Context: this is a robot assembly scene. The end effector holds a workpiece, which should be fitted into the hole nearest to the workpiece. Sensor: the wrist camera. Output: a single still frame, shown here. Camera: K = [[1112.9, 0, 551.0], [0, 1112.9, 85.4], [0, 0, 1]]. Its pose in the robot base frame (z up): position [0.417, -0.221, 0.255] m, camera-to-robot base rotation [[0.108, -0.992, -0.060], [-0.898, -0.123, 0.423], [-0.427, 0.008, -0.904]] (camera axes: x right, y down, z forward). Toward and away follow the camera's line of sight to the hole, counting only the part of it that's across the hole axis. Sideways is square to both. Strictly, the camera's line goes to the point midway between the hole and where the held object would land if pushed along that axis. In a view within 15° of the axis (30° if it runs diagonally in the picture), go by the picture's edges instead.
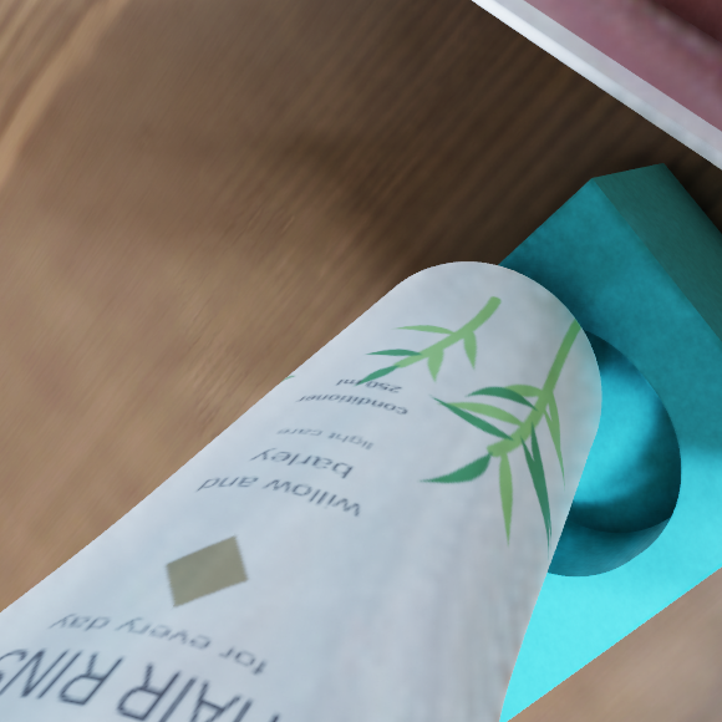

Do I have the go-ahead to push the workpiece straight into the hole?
Not yet. Swing the workpiece's tail end 12.4° toward the top of the picture and 4.4° further from the camera, pivoting on its leading end. Shift the workpiece 18 mm toward the bottom of the picture and 1 mm nearer to the camera. Then slide it straight in.

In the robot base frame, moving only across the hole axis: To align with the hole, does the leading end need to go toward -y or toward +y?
-y

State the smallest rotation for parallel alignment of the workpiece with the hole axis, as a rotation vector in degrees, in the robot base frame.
[-11, 7, 0]

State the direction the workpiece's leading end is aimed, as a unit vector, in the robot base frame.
[0.11, 0.20, -0.97]

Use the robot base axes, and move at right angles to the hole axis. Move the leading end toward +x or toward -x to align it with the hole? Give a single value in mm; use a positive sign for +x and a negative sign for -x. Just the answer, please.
-13
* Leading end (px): x=480, y=380
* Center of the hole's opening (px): x=554, y=448
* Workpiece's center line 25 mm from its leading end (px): x=435, y=438
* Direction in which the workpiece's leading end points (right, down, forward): [0.25, -0.15, 0.96]
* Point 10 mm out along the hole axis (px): x=531, y=464
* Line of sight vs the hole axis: 30.9°
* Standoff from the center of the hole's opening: 9 mm
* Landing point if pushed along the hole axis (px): x=503, y=369
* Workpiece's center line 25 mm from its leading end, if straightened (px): x=410, y=416
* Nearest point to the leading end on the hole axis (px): x=532, y=463
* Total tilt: 13.2°
